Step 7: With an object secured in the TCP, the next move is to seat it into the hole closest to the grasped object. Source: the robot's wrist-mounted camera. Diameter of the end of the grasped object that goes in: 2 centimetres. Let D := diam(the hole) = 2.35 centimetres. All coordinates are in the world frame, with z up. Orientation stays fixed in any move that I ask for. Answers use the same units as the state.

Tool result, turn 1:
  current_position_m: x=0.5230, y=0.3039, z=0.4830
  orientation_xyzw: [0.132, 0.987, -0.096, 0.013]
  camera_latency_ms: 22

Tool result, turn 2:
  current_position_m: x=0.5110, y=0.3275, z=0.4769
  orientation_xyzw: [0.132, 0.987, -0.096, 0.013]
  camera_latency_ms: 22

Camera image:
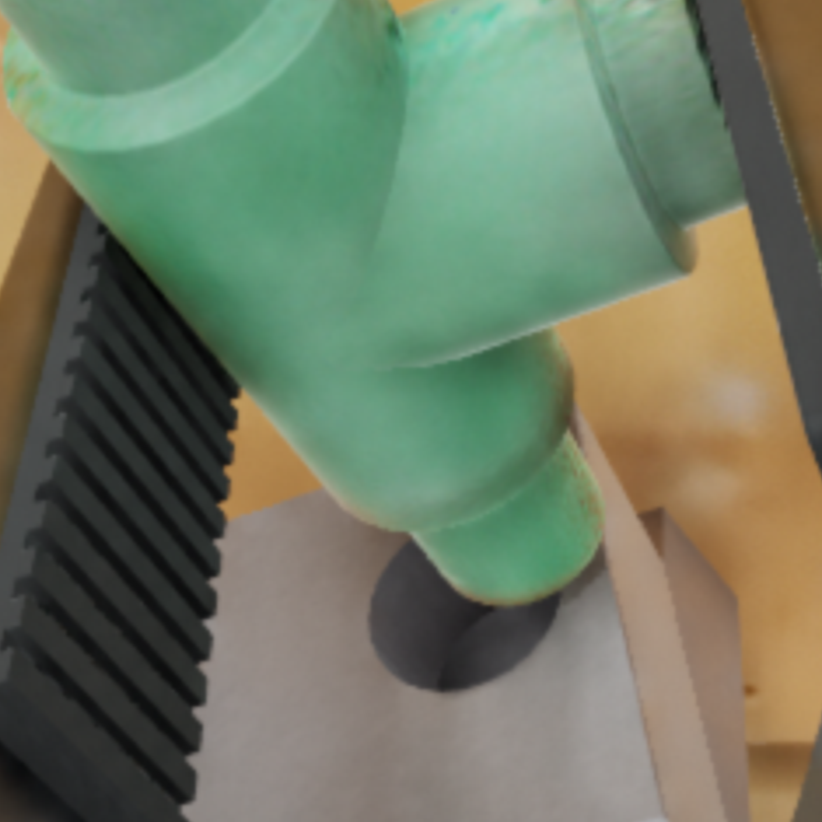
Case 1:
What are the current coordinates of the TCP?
x=0.5110, y=0.3275, z=0.4769
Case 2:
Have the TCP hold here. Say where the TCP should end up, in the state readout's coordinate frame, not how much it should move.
x=0.5110, y=0.3275, z=0.4769
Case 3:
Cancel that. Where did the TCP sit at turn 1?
x=0.5230, y=0.3039, z=0.4830
